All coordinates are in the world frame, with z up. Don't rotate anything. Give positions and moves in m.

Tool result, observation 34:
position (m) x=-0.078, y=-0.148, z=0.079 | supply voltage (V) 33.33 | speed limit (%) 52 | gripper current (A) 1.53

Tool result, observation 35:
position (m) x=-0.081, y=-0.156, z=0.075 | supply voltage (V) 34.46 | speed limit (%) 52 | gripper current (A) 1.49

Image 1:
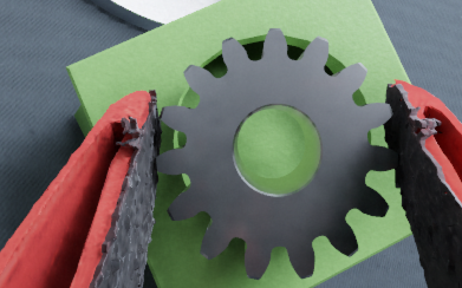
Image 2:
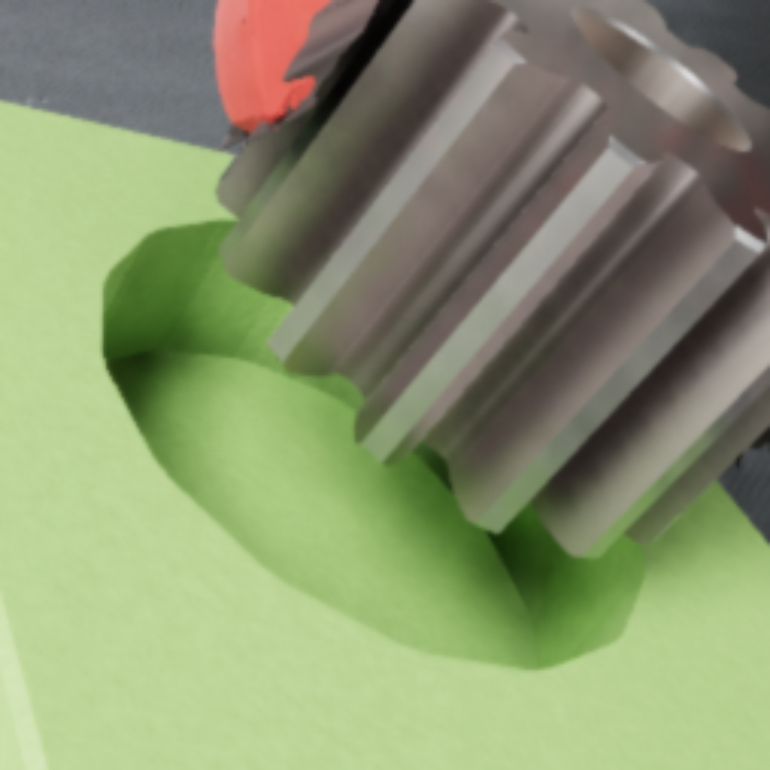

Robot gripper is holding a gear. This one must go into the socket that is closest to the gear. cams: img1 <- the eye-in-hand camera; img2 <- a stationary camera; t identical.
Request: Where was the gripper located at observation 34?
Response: x=-0.078, y=-0.148, z=0.079
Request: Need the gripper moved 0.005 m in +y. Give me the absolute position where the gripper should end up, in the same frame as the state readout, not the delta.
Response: x=-0.081, y=-0.151, z=0.075
